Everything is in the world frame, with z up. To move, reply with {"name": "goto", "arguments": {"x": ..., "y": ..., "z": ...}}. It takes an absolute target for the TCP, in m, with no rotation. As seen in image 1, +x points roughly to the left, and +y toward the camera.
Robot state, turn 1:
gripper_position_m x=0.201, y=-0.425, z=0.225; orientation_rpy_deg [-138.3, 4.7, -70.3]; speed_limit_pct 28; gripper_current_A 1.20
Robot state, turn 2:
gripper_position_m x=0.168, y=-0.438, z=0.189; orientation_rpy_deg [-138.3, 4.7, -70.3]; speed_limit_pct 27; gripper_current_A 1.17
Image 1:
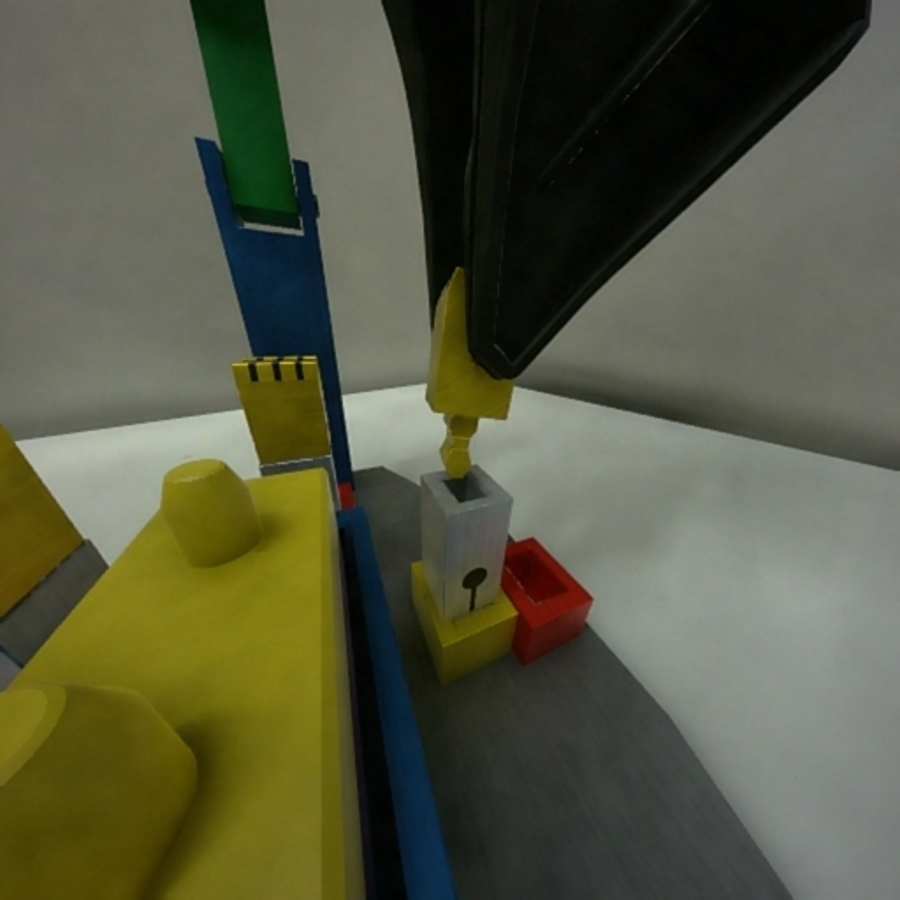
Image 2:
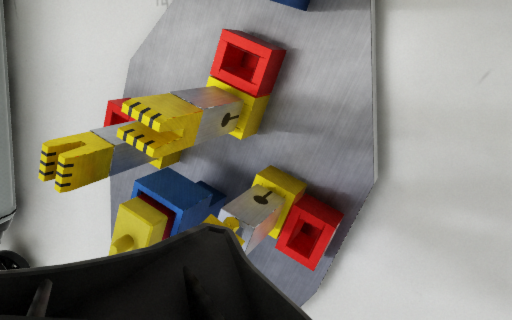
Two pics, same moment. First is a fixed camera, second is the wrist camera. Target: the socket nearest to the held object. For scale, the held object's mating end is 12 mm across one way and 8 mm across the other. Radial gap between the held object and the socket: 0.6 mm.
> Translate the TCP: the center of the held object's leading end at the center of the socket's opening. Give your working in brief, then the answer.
Now at x=0.168, y=-0.438, z=0.189
Move by x=-0.003, y=0.005, z=-0.002
x: 0.168 - 0.003 = 0.165
y: -0.438 + 0.005 = -0.433
z: 0.189 - 0.002 = 0.187
Answer: {"name": "goto", "arguments": {"x": 0.165, "y": -0.433, "z": 0.187}}
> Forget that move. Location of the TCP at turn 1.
x=0.201, y=-0.425, z=0.225
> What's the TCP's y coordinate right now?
-0.438 m
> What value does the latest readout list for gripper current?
1.17 A
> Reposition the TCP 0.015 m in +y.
{"name": "goto", "arguments": {"x": 0.168, "y": -0.423, "z": 0.189}}
